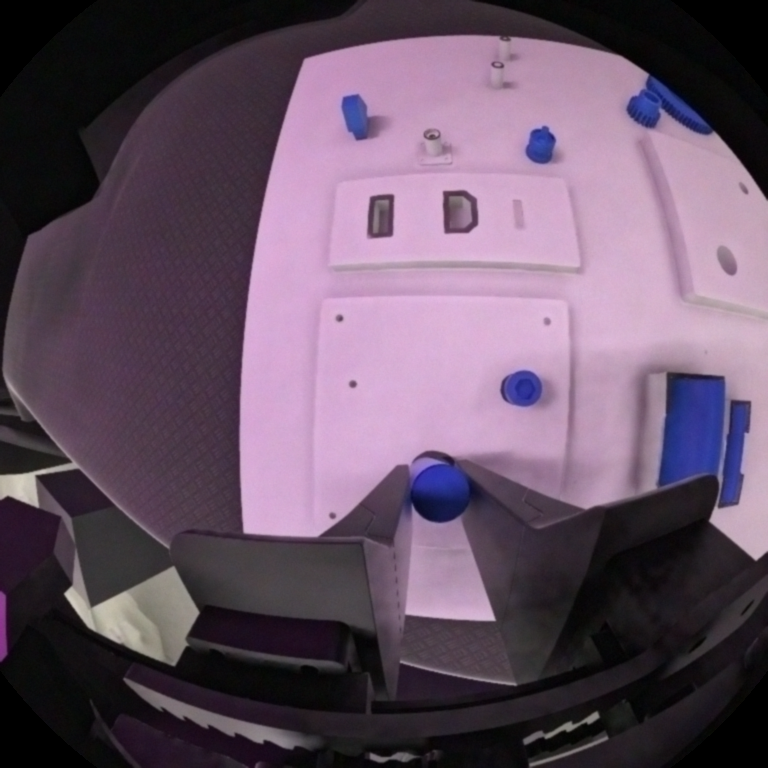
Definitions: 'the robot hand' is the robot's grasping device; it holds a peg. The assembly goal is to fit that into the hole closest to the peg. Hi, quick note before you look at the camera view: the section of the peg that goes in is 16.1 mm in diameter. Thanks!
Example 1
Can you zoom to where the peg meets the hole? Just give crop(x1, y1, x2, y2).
crop(360, 440, 510, 590)
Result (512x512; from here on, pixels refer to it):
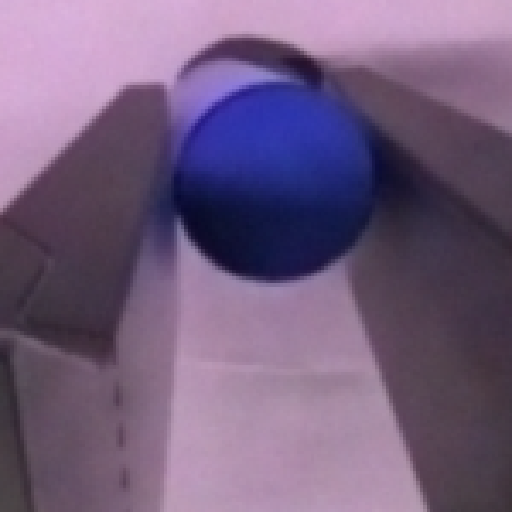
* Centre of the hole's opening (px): (252, 124)
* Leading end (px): (225, 125)
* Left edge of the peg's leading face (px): (158, 124)
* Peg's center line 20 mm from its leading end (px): (240, 143)
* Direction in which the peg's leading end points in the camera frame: [0.05, 0.18, 0.98]
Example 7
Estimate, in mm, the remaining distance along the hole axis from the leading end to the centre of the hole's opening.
Unclear when looking along the axis: probably 0 to 9 mm. A look from the side would help.
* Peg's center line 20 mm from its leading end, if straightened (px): (206, 172)
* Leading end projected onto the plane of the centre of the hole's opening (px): (227, 120)
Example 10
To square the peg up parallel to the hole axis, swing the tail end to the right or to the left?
Left
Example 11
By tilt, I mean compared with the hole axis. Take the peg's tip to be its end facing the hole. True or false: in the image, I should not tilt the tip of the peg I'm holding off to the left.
True
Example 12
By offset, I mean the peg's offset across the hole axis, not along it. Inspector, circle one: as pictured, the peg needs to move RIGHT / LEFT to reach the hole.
Right
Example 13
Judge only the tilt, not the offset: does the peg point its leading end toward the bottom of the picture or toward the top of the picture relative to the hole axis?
Down
